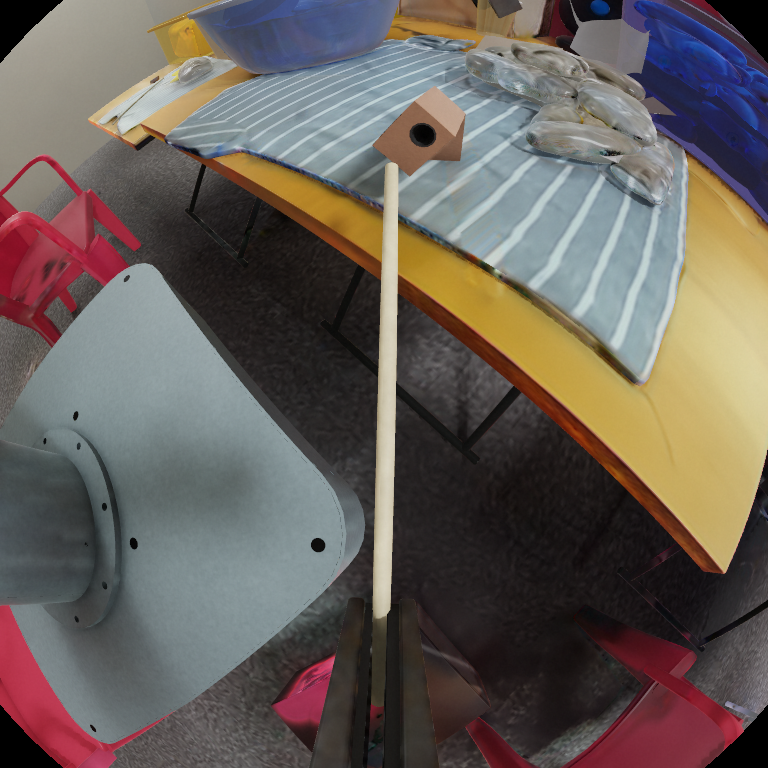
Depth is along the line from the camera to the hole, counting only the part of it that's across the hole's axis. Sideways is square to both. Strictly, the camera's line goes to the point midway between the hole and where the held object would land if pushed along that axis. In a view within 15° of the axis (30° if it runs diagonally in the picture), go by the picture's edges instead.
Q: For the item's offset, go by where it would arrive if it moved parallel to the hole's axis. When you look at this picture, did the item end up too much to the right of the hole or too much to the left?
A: left
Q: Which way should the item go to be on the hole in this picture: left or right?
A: right
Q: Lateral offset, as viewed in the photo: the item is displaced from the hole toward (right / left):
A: Left
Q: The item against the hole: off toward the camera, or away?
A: away
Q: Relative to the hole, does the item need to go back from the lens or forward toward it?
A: Forward toward the lens, 9.6 mm.
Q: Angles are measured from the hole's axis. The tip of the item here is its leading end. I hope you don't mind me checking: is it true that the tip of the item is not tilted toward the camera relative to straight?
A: No
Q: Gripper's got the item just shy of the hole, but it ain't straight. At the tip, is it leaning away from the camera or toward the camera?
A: Toward
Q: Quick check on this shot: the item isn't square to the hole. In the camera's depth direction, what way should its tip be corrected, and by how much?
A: Away from the camera, 11°
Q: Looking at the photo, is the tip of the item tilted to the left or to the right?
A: To the left.
